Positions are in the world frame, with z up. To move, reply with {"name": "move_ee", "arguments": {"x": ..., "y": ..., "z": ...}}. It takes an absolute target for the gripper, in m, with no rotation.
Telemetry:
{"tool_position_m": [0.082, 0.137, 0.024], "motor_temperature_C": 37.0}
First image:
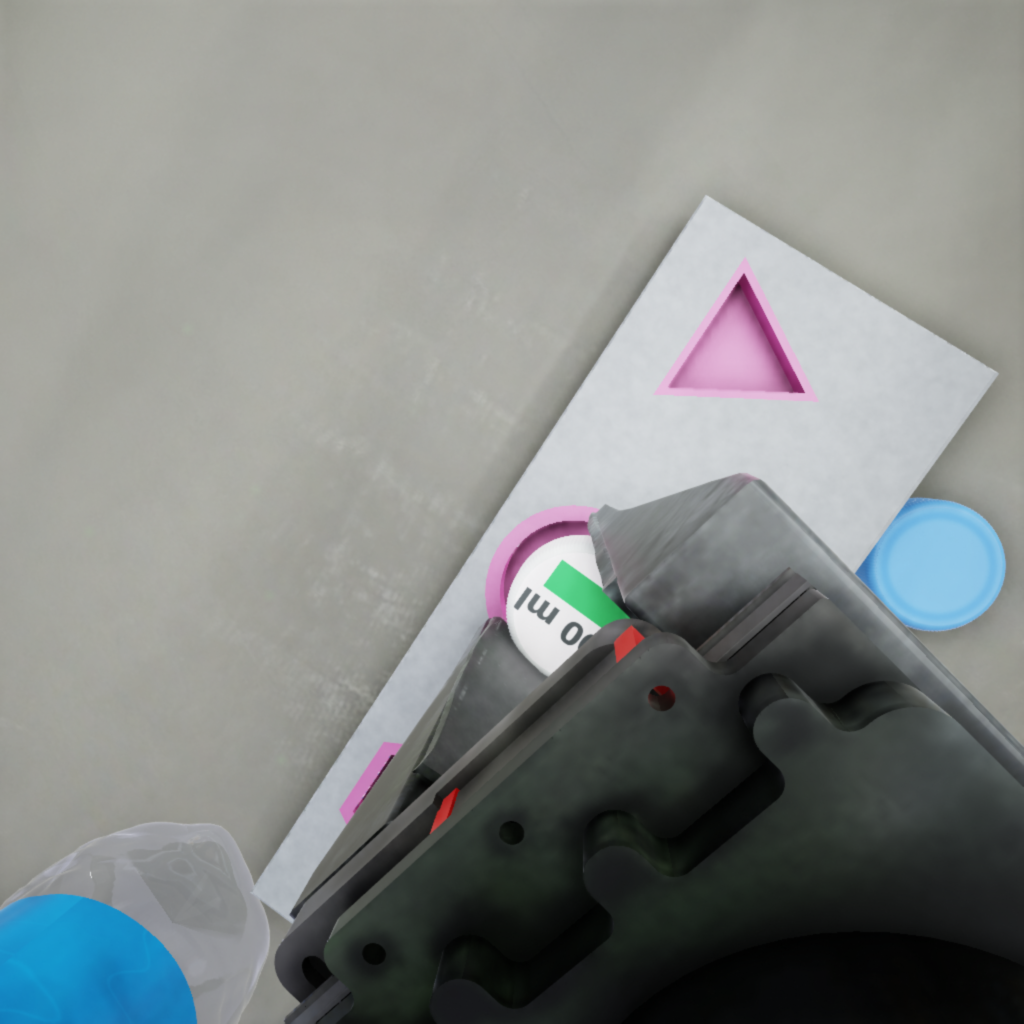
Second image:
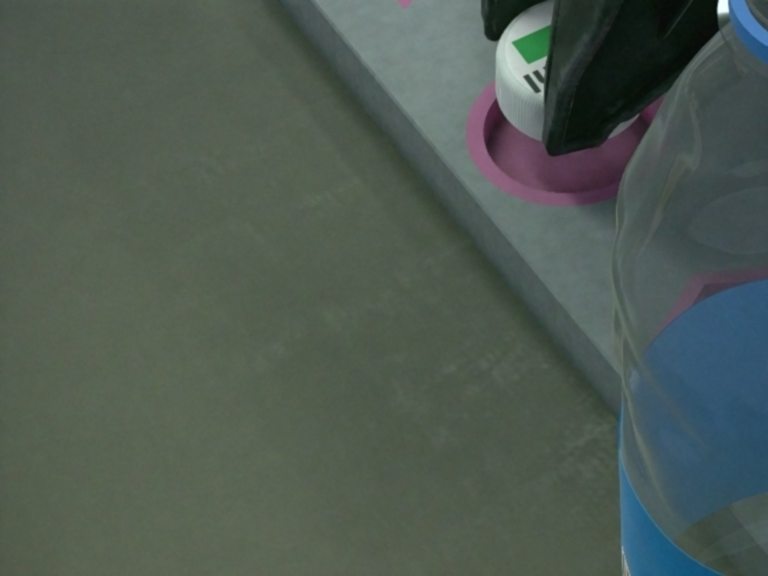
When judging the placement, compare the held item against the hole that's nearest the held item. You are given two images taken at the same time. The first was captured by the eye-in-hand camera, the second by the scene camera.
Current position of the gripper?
[0.082, 0.137, 0.024]

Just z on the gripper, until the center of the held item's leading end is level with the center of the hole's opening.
{"name": "move_ee", "arguments": {"x": 0.082, "y": 0.137, "z": 0.013}}
